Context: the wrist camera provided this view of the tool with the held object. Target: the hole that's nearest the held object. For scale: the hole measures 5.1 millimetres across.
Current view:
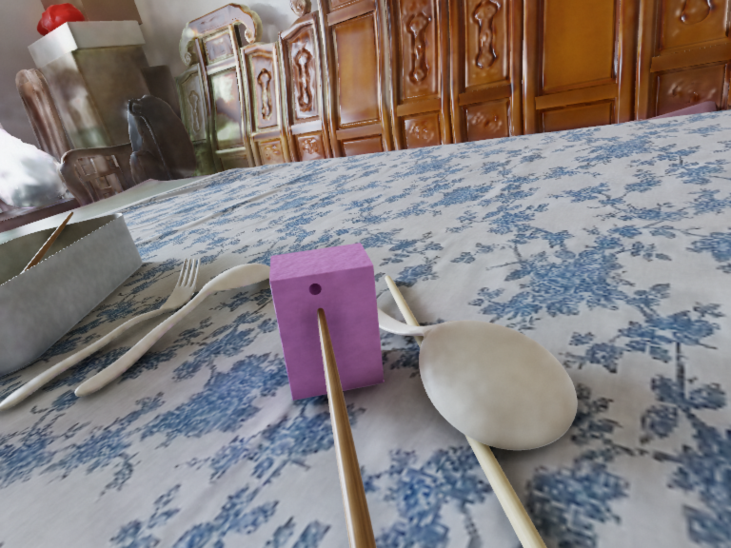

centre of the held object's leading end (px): [320, 310]
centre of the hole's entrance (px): [315, 289]
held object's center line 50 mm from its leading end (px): [336, 400]
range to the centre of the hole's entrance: 17.9 cm
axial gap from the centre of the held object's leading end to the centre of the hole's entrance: 3 mm
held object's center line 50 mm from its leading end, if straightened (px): [333, 381]
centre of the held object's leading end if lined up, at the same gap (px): [315, 291]
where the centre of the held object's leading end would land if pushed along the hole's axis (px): [319, 307]

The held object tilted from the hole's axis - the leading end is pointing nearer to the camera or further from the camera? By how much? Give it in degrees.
nearer, 9°

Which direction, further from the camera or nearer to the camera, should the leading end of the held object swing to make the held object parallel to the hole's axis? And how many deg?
further, 9°

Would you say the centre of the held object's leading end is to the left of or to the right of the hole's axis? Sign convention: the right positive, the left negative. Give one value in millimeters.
0

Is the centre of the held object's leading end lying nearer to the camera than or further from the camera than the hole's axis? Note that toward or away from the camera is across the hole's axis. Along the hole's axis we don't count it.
further

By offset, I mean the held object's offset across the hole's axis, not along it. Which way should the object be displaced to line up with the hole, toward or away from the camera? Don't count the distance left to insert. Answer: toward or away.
toward
